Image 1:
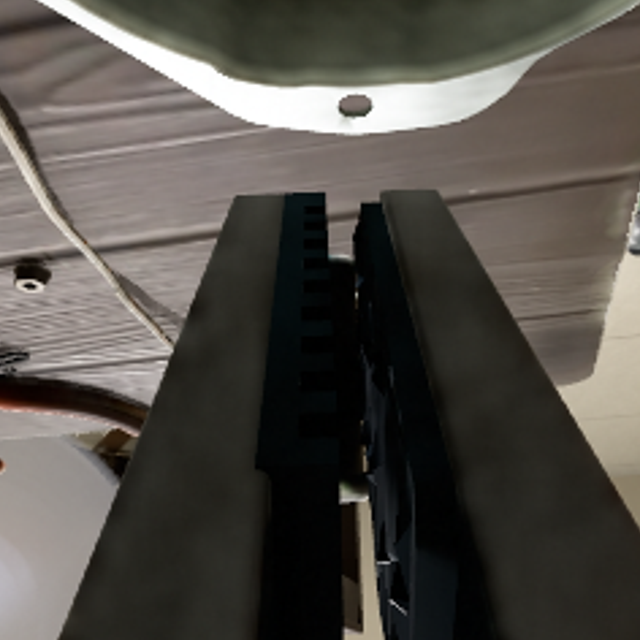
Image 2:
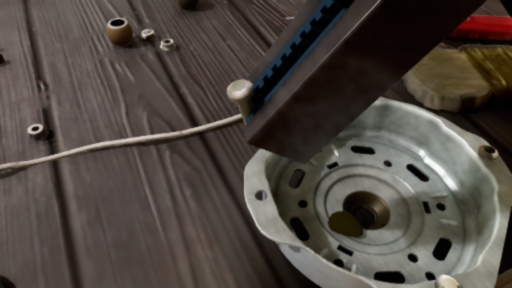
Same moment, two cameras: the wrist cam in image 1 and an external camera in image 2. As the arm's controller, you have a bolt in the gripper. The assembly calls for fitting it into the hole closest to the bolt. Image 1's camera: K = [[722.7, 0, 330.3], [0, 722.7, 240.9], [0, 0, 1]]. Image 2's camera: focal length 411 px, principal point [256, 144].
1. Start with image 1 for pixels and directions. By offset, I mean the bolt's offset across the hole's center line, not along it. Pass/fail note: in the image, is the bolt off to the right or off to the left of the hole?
Off to the left
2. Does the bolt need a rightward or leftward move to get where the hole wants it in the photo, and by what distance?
Rightward, 3 mm
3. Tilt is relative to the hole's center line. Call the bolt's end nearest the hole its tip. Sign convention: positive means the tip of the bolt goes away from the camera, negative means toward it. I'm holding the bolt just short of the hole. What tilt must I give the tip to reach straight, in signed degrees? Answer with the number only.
15.5
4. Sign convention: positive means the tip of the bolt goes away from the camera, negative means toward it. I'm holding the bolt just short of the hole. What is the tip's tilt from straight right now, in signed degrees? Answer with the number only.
-15.5
